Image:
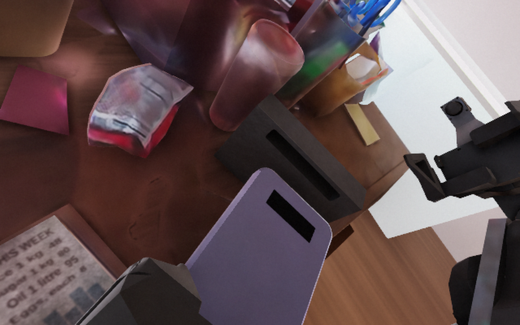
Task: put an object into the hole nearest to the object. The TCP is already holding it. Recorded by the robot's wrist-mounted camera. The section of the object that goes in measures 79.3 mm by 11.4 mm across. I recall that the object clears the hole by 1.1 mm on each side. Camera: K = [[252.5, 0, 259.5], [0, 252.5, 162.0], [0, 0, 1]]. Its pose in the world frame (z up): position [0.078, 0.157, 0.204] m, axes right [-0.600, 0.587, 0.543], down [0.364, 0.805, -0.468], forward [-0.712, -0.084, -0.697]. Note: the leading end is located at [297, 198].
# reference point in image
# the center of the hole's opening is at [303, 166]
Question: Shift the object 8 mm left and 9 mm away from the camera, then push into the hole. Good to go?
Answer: No. That move goes the wrong way. Swing the object's rear end 5° towards the camera, pivoting on its leading end. Shift the object 8 mm left and 9 mm towards the camera. Then slide it straight in.

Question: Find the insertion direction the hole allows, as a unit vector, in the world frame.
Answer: [-0.97, -0.24, 0.00]

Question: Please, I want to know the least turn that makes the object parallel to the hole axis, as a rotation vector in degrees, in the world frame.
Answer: [1, -4, -2]

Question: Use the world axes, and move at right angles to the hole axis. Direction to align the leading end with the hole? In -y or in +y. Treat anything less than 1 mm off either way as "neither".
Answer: -y

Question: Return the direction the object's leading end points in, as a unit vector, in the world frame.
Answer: [-0.96, -0.27, 0.08]

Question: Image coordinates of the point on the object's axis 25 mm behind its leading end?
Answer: [284, 222]

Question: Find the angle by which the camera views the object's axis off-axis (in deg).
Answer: 52

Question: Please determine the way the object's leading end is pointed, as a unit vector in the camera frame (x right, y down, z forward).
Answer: [0.46, -0.60, 0.65]

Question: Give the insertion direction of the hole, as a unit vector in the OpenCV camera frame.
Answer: [0.44, -0.55, 0.71]

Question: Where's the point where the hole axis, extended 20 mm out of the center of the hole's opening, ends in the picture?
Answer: [295, 180]

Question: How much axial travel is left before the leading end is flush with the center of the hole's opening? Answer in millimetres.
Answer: 28 mm

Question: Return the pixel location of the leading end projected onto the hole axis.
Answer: [291, 186]

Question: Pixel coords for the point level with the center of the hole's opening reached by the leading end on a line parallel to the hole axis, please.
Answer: [307, 177]

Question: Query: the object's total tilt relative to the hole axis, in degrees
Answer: 5
